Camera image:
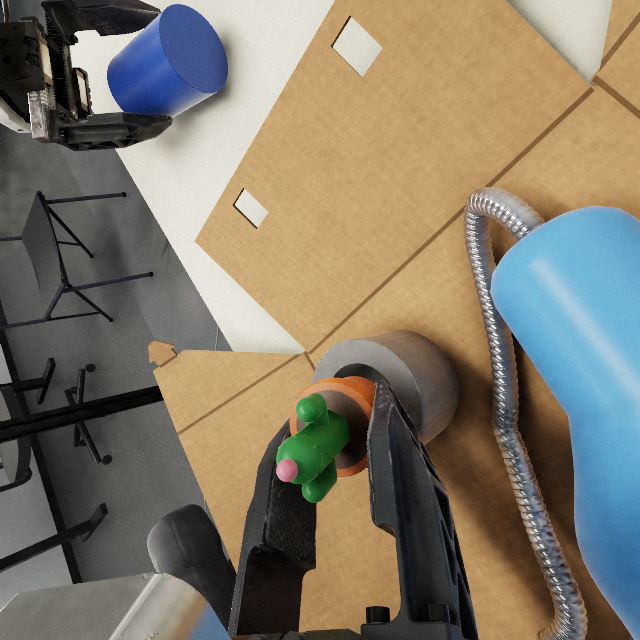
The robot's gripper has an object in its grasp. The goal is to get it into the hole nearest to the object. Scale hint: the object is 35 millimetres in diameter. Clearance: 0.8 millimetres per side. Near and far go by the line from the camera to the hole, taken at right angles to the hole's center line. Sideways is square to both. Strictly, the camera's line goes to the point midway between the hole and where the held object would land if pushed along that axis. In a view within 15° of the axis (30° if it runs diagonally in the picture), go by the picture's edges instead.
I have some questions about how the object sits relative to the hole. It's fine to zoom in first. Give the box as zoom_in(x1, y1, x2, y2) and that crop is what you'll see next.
zoom_in(180, 260, 490, 570)
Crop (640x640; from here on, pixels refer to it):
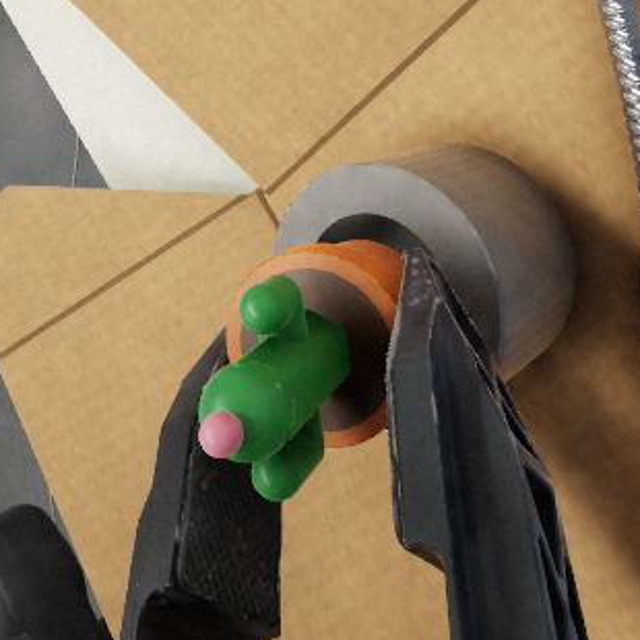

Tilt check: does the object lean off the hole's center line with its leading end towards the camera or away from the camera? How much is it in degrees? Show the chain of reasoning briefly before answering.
Leading end at (365, 303)
50 mm back along its center line: (262, 396)
If it were straight, that would be at (190, 386)
The difference has a component of 52.8 px towards the camera
At about 4.3 px/mm, that's 52.8 / 4.3 = 12.3 mm
Its back end leans asin(12.3 / 50) = 14° that way, so its leading end points away from the camera
So: 14° away

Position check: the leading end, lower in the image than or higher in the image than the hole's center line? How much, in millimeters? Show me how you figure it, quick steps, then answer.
Leading end at (365, 303), hole at (374, 298)
Gap along the axis ≈ 4.2 mm
Pushed straight in, it lands at (376, 298)
Its miss has a component of 1.3 px down in the image
Scale that way ≈ 4.84 px/mm
Offset = 1.3 / 4.84 = 0.3 mm
So: 0.3 mm lower

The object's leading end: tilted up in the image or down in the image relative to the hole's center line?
Up

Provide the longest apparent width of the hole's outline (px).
176

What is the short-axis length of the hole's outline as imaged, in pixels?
136

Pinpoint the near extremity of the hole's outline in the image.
(440, 266)

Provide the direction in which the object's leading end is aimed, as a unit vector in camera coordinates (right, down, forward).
[0.40, -0.07, 0.91]
